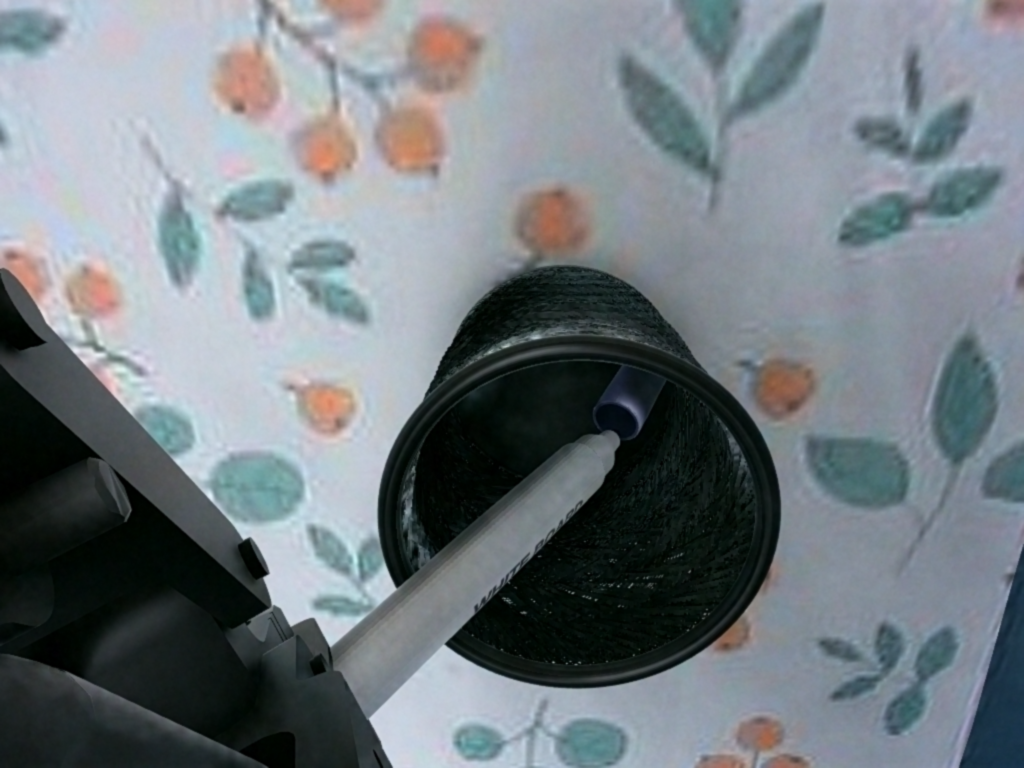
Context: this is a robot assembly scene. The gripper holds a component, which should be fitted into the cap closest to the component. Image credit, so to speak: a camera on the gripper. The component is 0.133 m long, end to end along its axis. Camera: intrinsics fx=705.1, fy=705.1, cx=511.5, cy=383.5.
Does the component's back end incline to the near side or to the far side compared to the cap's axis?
Near side
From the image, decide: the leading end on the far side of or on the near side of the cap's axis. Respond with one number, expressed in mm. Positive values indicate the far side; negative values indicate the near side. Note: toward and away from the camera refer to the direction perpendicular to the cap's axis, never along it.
0.6
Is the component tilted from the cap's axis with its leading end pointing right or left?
Right
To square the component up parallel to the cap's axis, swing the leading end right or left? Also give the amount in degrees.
Left, 9.5°
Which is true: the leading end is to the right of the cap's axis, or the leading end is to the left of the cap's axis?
Right
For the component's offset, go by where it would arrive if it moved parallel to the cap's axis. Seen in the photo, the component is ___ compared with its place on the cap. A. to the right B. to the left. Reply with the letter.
A
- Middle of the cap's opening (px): [615, 421]
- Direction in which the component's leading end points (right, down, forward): [0.53, -0.33, 0.78]
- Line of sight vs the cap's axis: 45.2°
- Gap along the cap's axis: 3.0 mm
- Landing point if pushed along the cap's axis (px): [621, 426]
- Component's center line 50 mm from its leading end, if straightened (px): [550, 550]
